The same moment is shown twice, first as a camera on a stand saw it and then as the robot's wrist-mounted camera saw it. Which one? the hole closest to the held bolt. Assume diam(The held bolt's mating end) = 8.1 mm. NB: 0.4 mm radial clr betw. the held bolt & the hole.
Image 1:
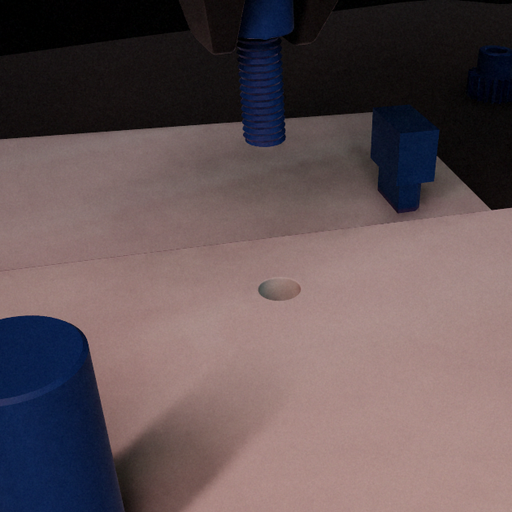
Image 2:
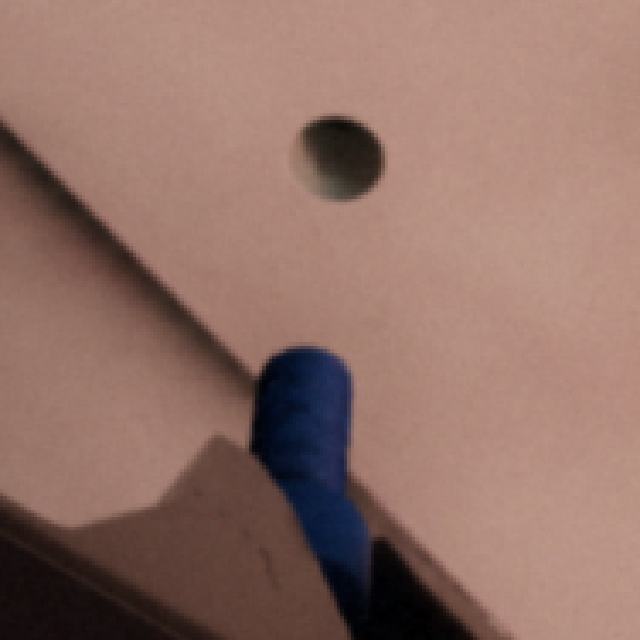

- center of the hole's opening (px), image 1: (279, 288)
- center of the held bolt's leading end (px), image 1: (264, 138)
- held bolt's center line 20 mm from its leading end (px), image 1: (258, 31)
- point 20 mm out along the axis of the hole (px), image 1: (277, 205)
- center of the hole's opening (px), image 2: (335, 160)
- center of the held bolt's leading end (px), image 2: (305, 384)
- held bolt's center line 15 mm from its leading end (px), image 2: (294, 496)
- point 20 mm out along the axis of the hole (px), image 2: (322, 273)
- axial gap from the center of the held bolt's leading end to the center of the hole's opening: 33.6 mm
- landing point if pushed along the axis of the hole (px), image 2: (330, 182)
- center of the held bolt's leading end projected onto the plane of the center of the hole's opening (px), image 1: (270, 284)
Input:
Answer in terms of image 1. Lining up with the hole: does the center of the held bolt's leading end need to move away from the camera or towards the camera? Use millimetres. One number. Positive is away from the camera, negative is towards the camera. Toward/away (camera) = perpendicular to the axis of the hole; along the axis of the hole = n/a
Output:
-1.6
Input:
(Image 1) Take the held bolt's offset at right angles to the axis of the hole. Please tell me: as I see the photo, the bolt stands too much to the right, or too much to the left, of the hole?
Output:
Too much to the left
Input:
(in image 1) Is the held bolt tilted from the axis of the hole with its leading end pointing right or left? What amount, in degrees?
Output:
right, 1°
